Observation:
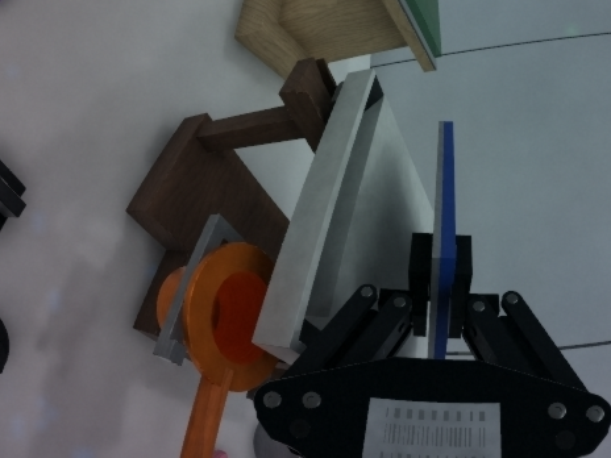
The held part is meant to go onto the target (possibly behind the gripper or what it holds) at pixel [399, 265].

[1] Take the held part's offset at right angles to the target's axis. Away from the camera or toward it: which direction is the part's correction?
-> Away from the camera.

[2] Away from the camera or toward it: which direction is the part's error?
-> Toward the camera.

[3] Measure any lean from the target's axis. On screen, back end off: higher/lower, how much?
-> Lower, 5°

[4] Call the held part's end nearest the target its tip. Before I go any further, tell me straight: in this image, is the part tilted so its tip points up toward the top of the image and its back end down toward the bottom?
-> Yes

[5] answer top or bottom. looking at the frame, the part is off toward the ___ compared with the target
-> bottom

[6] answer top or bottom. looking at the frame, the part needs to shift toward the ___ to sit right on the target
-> top

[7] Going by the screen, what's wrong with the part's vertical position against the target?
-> It's low

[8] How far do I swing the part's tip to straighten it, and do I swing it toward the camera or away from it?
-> 14°, away from the camera

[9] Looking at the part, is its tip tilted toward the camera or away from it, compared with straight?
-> toward
